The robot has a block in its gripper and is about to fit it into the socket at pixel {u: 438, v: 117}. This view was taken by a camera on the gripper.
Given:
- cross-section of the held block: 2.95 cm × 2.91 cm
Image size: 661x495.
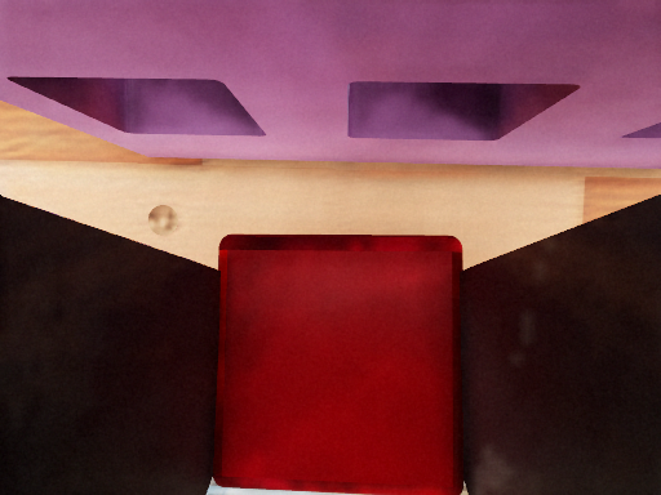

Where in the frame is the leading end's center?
(342, 242)

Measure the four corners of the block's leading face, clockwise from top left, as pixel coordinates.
(215, 232), (465, 233), (422, 248), (269, 247)

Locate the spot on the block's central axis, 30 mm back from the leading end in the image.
(340, 443)

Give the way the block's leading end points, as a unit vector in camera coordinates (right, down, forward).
[0.01, -1.00, 0.06]

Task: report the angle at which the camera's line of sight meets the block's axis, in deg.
86°

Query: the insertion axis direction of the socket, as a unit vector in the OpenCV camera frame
[0.03, -1.00, -0.04]

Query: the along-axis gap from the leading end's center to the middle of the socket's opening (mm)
21.9 mm

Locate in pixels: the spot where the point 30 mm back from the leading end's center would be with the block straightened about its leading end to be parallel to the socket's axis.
(336, 434)

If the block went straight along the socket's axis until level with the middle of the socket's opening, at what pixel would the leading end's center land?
(346, 97)

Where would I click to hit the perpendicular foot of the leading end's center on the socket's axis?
(433, 243)

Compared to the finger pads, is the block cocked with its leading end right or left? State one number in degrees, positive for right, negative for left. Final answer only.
0

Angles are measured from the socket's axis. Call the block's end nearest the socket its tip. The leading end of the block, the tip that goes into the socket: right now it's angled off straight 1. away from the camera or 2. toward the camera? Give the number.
1

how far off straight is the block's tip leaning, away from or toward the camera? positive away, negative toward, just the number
+5°

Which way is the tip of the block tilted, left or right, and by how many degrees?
Left, 2 degrees

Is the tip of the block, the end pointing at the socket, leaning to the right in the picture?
No

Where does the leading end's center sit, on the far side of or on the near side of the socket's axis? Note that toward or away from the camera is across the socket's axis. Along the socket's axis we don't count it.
near side

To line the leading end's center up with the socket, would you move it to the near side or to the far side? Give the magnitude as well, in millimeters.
far side, 11.2 mm

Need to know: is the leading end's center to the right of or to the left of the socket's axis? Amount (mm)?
left, 14.6 mm

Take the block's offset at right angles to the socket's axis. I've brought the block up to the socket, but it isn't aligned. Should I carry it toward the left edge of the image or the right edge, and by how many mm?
The right edge, 14.6 mm

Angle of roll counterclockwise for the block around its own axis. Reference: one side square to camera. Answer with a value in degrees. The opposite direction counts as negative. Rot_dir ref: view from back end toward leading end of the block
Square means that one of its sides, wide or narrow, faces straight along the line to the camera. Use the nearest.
2

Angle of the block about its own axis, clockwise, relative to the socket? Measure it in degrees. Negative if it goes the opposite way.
-1
